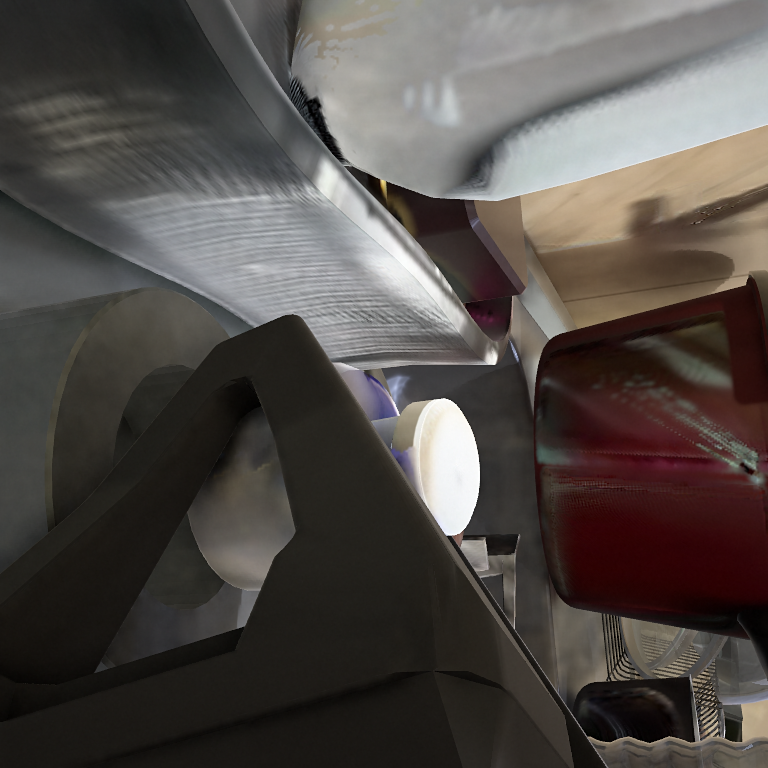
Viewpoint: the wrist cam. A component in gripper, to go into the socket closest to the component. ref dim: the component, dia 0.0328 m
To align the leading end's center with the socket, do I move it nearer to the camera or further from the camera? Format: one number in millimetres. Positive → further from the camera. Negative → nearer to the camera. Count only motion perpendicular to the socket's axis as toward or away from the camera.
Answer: -2.1

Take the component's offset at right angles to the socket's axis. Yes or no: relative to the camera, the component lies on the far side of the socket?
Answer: Yes
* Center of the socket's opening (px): (187, 484)
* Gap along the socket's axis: 10.8 mm
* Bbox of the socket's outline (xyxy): [112, 364, 245, 609]
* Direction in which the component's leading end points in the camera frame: [-0.87, 0.11, 0.48]
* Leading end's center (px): (256, 481)
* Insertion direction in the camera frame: [-0.94, 0.12, 0.32]
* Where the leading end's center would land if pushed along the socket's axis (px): (195, 487)

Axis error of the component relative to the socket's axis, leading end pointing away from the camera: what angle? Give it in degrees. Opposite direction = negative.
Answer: 10.0
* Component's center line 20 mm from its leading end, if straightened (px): (378, 470)
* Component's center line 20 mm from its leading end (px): (368, 474)
